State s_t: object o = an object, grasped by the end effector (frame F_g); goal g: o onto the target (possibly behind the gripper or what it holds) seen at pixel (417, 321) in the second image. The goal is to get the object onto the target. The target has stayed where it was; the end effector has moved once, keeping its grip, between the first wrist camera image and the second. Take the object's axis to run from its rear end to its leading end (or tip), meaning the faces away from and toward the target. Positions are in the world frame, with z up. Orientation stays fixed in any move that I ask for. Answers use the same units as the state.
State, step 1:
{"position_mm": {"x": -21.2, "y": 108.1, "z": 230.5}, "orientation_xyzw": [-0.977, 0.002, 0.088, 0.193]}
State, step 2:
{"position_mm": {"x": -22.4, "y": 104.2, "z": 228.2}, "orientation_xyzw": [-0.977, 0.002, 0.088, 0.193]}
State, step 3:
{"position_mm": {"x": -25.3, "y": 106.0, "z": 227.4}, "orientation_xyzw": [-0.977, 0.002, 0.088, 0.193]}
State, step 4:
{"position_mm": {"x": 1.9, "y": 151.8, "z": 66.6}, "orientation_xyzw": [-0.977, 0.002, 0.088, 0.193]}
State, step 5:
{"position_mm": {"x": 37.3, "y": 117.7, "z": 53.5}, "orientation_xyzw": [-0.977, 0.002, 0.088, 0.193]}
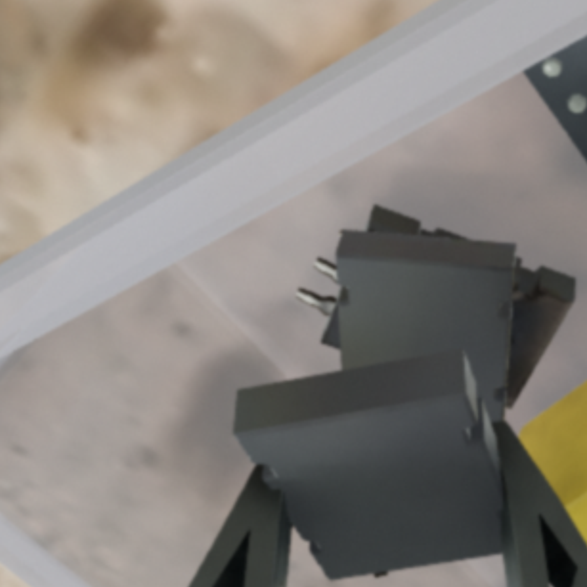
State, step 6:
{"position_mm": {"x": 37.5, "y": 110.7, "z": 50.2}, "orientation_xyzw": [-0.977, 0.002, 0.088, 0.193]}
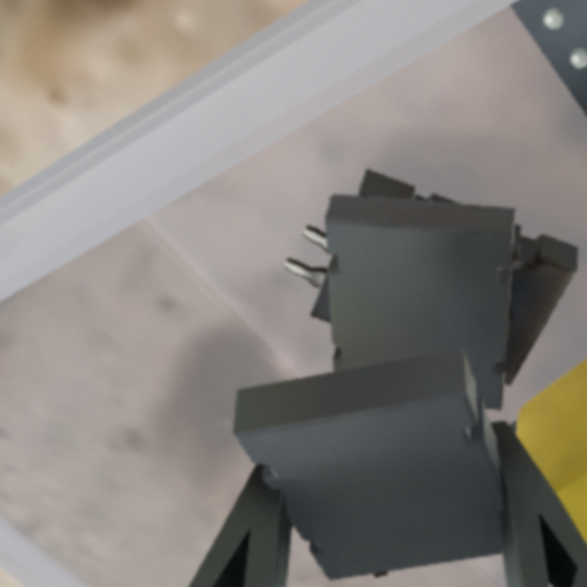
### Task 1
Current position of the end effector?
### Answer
{"x": 37.5, "y": 110.7, "z": 50.2}
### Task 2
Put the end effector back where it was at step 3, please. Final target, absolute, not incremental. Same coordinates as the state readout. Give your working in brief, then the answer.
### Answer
Now at {"x": 37.5, "y": 110.7, "z": 50.2}
Move by {"x": -62.8, "y": -4.7, "z": 177.2}
x: 37.5 - 62.8 = -25.3
y: 110.7 - 4.7 = 106.0
z: 50.2 + 177.2 = 227.4
Answer: {"x": -25.3, "y": 106.0, "z": 227.4}
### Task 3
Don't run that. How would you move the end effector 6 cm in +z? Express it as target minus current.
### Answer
{"x": 0.0, "y": 0.0, "z": 60.0}
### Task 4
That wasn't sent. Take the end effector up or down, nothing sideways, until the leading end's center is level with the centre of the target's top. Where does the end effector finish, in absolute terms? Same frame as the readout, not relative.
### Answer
{"x": 37.5, "y": 110.7, "z": 25.7}
